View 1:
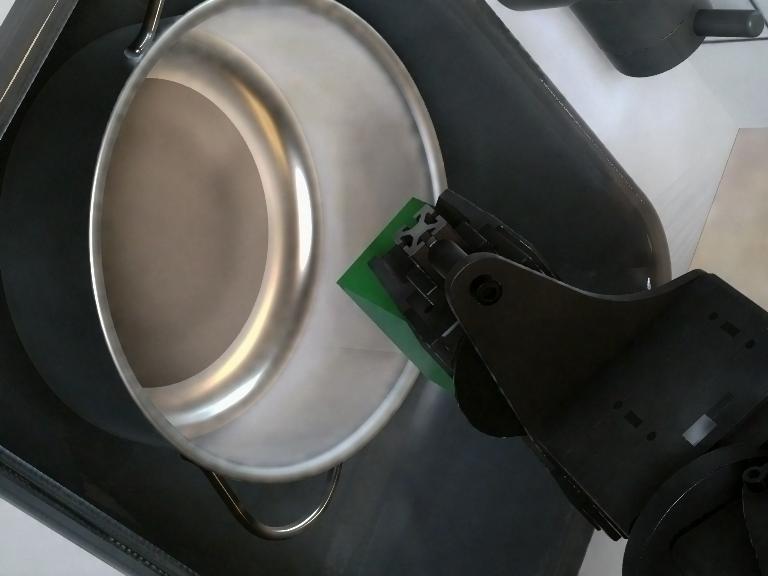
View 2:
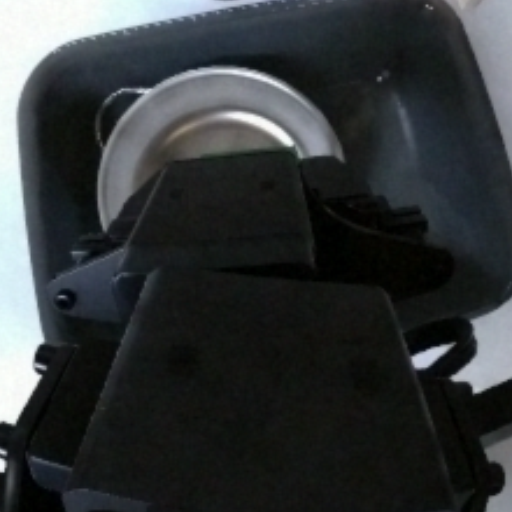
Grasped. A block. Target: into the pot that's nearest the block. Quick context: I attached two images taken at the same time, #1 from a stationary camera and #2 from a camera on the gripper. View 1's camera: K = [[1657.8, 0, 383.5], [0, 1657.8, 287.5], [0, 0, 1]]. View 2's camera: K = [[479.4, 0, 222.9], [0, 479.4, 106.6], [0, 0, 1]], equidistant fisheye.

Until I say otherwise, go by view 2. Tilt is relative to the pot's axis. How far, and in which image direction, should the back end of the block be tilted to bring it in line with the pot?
3° to the right
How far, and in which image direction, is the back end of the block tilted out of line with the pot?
3° to the left
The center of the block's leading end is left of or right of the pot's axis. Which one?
right
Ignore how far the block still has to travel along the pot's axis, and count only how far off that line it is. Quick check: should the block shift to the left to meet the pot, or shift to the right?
It should shift to the left.
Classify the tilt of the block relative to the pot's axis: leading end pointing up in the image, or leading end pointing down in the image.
up
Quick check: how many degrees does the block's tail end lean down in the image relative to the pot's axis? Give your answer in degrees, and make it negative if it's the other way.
21
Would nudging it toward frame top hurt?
No
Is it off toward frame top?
No
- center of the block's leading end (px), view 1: (420, 289)
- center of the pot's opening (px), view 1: (290, 235)
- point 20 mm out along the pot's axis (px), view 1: (349, 236)
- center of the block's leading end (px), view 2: (252, 182)
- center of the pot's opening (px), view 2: (221, 185)
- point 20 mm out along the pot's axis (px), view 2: (219, 179)
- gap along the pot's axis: 36.4 mm
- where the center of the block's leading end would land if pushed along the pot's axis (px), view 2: (250, 193)
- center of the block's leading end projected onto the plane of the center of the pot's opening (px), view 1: (310, 284)
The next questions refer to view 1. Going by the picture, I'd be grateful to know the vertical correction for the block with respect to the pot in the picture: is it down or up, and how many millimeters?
Up, 12.0 mm
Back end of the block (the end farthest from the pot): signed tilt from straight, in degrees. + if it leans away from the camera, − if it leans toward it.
-17°
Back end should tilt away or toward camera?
away
